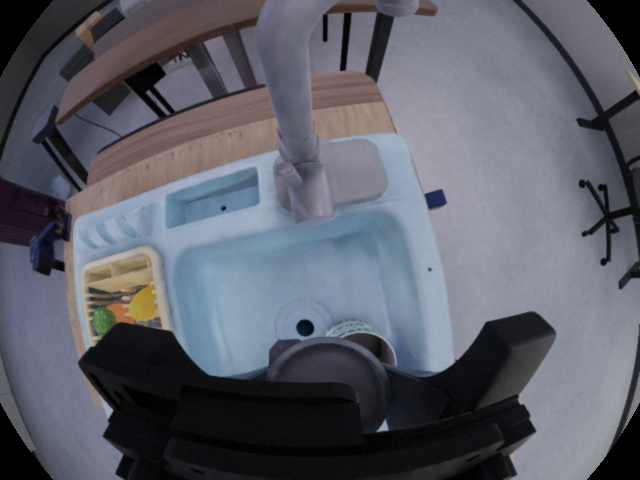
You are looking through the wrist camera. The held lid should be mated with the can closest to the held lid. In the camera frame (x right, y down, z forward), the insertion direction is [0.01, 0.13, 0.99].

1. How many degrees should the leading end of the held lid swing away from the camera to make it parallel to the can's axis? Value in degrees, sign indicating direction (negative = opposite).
-13
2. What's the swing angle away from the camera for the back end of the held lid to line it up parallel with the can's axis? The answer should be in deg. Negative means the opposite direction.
13
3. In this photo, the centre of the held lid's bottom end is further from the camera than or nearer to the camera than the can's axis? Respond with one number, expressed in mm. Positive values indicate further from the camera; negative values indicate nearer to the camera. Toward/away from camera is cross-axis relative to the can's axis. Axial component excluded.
-16.2
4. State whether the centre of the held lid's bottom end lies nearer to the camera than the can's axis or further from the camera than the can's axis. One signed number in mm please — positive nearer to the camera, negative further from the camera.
16.2
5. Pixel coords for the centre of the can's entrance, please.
[359, 367]
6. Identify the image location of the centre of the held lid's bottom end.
[326, 394]
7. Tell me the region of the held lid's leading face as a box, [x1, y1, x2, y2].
[273, 343, 379, 440]
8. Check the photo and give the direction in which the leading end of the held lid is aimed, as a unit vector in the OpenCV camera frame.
[0.02, 0.35, 0.94]
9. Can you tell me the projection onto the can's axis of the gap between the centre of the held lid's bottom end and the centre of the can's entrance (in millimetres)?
65.4
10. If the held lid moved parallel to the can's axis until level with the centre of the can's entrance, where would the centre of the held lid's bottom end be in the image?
[325, 356]
